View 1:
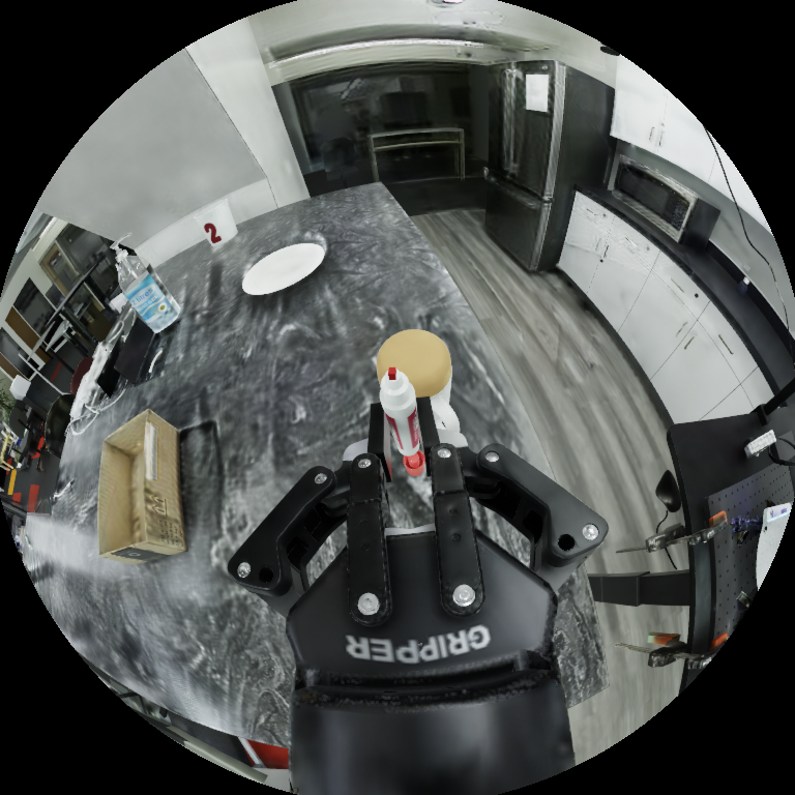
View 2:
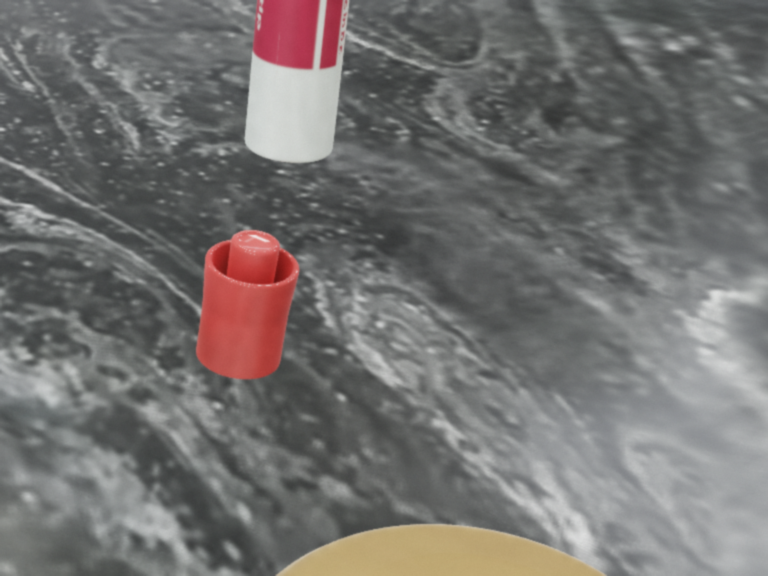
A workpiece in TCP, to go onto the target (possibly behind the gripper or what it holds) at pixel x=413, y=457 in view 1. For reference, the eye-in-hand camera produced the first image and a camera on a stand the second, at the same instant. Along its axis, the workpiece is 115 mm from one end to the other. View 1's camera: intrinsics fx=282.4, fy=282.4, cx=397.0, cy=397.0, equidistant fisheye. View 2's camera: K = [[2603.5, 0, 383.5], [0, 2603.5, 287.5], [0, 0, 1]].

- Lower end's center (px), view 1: (408, 445)
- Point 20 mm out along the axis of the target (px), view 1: (412, 449)
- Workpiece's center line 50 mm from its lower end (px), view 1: (403, 424)
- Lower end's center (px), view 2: (288, 147)
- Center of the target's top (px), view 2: (255, 241)
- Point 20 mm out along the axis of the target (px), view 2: (269, 151)
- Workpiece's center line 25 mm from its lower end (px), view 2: (300, 23)
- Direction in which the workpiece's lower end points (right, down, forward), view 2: [-0.11, 0.90, 0.41]
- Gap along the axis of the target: 22 mm
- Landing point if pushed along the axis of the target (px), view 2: (272, 246)
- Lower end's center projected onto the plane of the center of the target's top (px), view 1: (410, 455)
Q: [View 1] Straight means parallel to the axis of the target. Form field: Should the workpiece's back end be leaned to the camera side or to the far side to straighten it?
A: The back end should be leaned 6° to the far side.
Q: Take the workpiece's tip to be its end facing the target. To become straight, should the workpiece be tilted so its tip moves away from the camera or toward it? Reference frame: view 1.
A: It should be tilted so its tip moves toward the camera.
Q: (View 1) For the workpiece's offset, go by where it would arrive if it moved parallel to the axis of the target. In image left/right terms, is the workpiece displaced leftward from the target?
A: Yes
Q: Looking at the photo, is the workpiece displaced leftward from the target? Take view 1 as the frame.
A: Yes
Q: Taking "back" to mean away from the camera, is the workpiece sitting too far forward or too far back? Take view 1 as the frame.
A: too far back
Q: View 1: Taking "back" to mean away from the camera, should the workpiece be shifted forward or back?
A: forward
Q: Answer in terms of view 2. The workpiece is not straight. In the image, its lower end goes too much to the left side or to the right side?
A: right
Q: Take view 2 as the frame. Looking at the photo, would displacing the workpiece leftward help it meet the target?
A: Yes
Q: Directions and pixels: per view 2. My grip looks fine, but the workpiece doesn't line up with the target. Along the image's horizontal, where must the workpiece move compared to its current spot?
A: To the left of it.
